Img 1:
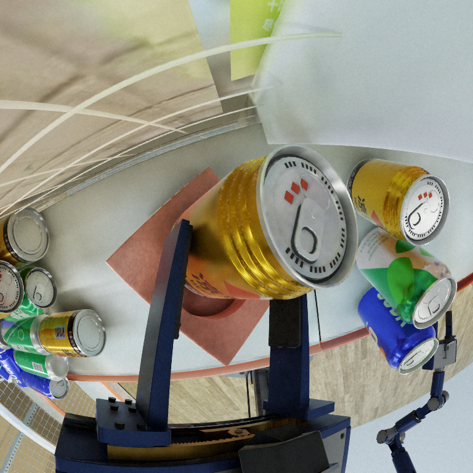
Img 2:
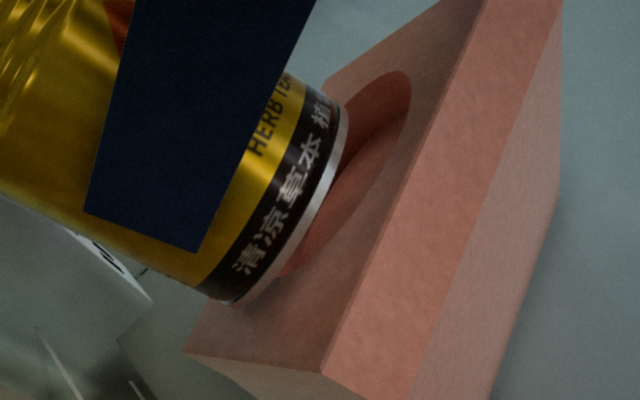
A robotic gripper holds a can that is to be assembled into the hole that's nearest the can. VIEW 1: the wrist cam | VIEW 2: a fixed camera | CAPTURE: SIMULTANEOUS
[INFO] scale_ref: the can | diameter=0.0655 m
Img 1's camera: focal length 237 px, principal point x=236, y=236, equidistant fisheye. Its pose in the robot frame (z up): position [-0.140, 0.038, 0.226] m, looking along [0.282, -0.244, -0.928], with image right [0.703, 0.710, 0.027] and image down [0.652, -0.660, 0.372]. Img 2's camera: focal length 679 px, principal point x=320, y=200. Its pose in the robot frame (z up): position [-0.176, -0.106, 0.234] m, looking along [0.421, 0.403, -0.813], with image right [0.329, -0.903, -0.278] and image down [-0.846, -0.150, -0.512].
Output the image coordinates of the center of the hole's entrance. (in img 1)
x=214, y=272
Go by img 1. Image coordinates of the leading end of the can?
x=213, y=249
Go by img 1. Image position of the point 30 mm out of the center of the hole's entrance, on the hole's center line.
x=237, y=271
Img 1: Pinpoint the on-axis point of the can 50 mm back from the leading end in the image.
x=257, y=234
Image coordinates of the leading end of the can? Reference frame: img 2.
x=284, y=204
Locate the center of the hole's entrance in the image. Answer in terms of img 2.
x=330, y=171
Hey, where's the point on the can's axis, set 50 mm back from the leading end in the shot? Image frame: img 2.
x=123, y=116
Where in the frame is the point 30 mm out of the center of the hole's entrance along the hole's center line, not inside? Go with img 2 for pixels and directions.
x=242, y=111
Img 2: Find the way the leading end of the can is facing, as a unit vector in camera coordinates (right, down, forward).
[0.84, 0.47, 0.28]
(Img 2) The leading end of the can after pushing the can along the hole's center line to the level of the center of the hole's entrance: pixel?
x=298, y=213
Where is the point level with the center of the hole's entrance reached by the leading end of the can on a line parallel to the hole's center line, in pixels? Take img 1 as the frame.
x=210, y=250
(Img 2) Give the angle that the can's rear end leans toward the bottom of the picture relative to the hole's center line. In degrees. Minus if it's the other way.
4
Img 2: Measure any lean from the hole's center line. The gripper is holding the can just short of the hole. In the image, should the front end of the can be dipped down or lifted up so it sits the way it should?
down
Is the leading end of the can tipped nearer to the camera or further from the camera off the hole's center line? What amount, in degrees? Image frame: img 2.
Nearer, 1 degree
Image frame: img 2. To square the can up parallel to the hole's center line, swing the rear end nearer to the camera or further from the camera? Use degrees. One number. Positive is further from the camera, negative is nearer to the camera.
-1
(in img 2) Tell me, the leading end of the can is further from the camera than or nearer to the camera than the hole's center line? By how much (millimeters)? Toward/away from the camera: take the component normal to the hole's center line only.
Further, 3.2 mm
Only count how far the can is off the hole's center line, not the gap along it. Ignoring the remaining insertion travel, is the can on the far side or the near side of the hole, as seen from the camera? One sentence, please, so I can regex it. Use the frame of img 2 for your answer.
It is on the far side.
